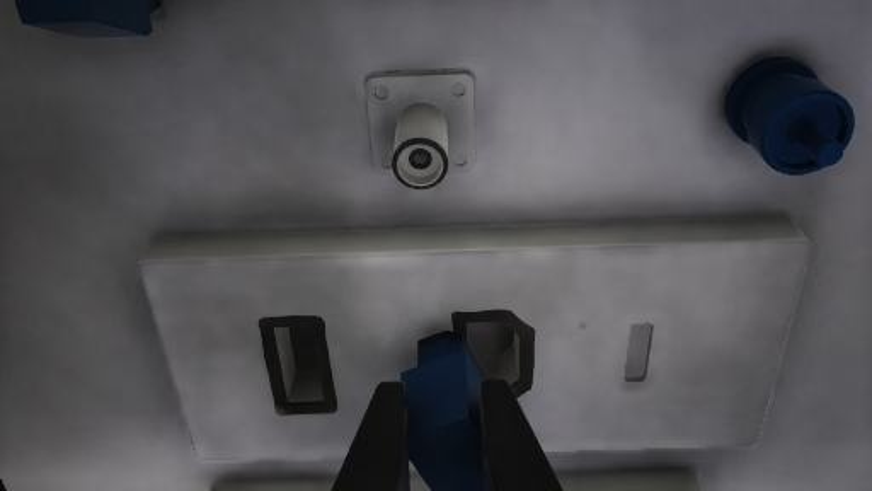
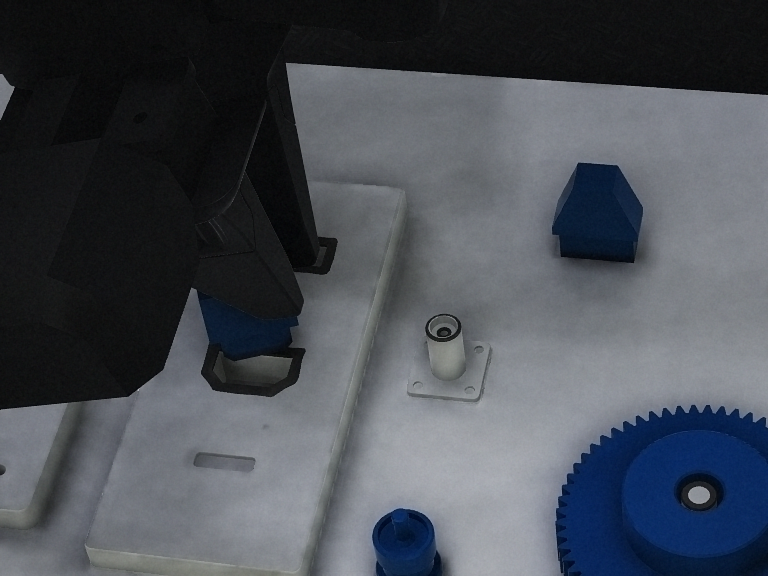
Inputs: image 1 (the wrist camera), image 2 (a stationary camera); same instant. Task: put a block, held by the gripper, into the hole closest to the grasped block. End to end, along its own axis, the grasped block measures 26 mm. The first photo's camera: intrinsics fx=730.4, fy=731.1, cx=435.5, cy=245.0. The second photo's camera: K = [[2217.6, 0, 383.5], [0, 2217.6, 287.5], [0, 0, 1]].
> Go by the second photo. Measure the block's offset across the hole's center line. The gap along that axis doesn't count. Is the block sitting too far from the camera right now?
Yes
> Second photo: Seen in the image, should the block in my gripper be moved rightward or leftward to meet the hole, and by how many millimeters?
Leftward, 2.9 mm
